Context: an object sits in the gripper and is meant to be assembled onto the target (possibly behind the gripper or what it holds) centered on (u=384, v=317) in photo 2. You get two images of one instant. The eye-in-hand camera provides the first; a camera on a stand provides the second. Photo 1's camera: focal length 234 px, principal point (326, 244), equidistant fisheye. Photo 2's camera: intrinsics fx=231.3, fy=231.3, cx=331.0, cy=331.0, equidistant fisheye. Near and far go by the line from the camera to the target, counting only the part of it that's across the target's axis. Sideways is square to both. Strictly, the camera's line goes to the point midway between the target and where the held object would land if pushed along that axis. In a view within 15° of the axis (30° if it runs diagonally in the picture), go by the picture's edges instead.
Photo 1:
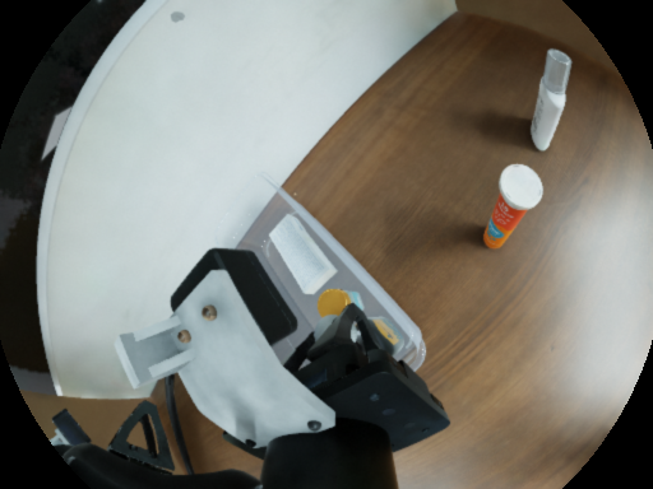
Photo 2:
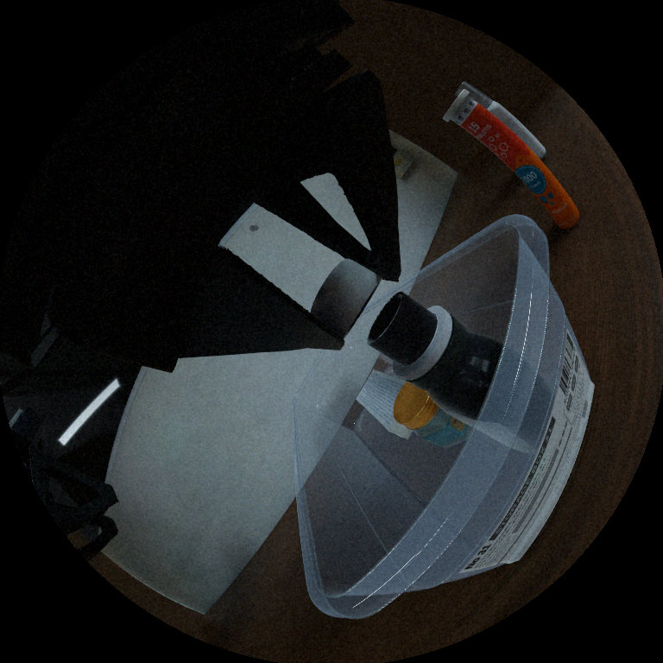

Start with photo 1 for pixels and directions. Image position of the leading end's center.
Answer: (340, 335)
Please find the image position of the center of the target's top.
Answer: (351, 350)
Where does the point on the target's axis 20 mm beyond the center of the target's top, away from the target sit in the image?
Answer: (340, 354)
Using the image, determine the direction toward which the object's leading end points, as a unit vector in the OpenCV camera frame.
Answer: [0.55, 0.40, 0.74]
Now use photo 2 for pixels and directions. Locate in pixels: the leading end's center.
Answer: (362, 309)
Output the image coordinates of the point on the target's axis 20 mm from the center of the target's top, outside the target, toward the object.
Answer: (335, 286)
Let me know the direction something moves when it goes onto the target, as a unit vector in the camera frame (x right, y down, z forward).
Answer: [0.85, 0.52, 0.10]
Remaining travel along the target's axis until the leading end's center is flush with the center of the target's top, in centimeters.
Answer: 0.6 cm
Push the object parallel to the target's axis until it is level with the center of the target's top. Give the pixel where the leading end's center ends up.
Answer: (374, 316)
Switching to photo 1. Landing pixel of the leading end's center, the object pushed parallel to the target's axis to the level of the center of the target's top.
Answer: (343, 334)
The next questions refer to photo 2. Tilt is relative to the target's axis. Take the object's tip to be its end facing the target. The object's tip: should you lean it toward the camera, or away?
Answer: away
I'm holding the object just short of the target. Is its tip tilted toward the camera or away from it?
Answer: Toward the camera.
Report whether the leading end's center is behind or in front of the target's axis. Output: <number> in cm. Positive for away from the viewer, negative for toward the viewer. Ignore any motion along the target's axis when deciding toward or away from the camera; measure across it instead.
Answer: 1.5
